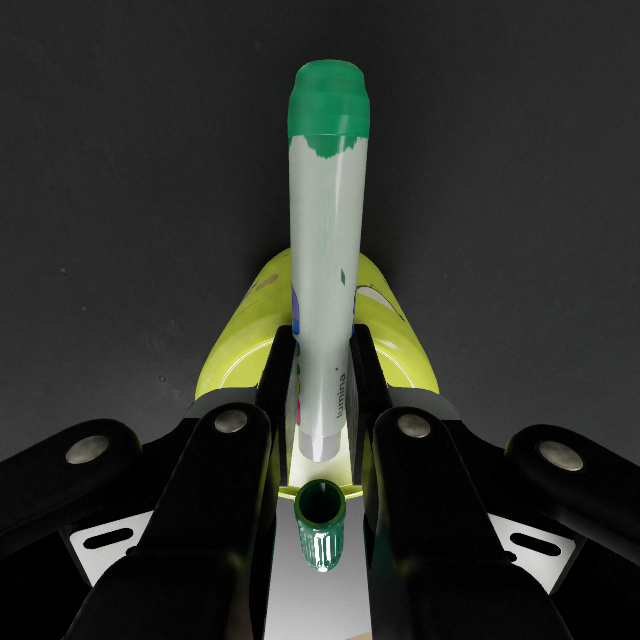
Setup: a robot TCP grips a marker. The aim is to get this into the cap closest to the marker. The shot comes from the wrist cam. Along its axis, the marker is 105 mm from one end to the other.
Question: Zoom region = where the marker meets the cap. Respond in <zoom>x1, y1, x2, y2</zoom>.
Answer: <zoom>190, 270, 460, 540</zoom>
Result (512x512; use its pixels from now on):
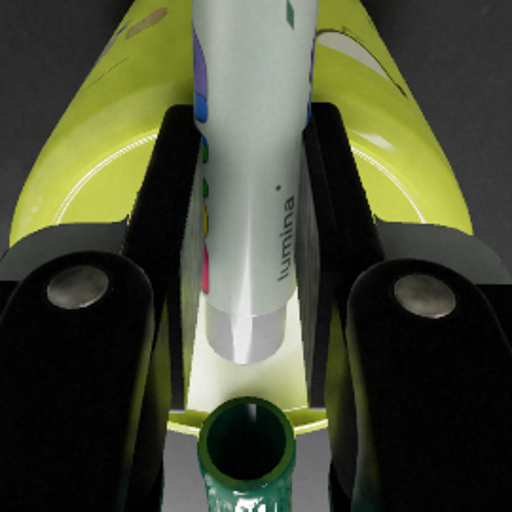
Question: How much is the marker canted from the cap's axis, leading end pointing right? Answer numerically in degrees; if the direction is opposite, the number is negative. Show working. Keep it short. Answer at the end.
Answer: Leading end at [244, 361]
50 mm back along its center line: [250, 107]
If it were straight, that would be at [229, 108]
The difference has a component of 21.7 px right
At about 7.2 px/mm, that's 21.7 / 7.2 = 3.0 mm
Its tail end leans asin(3.0 / 50) = 3° that way, so its leading end points left
Final answer: -3
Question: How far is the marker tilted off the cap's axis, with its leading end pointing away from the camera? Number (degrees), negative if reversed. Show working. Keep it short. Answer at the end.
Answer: Leading end at [244, 361]
50 mm back along its center line: [250, 107]
If it were straight, that would be at [229, 108]
The difference has a component of 0.2 px away from the camera
At about 3.29 px/mm, that's 0.2 / 3.29 = 0.1 mm
Its tail end leans asin(0.1 / 50) = 0° that way
Final answer: 0
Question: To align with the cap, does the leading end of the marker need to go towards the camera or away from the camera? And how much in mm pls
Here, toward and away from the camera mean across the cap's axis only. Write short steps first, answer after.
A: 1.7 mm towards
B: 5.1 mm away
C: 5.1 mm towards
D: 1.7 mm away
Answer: Leading end at [244, 361], cap at [246, 439]
Gap along the axis ≈ 18.8 mm
Pushed straight in, it lands at [248, 431]
Its miss has a component of 8.4 px away from the camera
Scale that way ≈ 5.08 px/mm
Offset = 8.4 / 5.08 = 1.7 mm
Final answer: A
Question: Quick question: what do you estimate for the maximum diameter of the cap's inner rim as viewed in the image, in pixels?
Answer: 80
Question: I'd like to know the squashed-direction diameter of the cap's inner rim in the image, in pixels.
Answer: 76
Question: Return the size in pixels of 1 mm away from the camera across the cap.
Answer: 5.1
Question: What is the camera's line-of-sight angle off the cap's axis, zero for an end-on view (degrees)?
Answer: 34
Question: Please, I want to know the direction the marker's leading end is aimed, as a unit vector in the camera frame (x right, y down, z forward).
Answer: [-0.02, 0.90, 0.43]
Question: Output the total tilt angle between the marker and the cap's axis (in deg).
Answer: 3
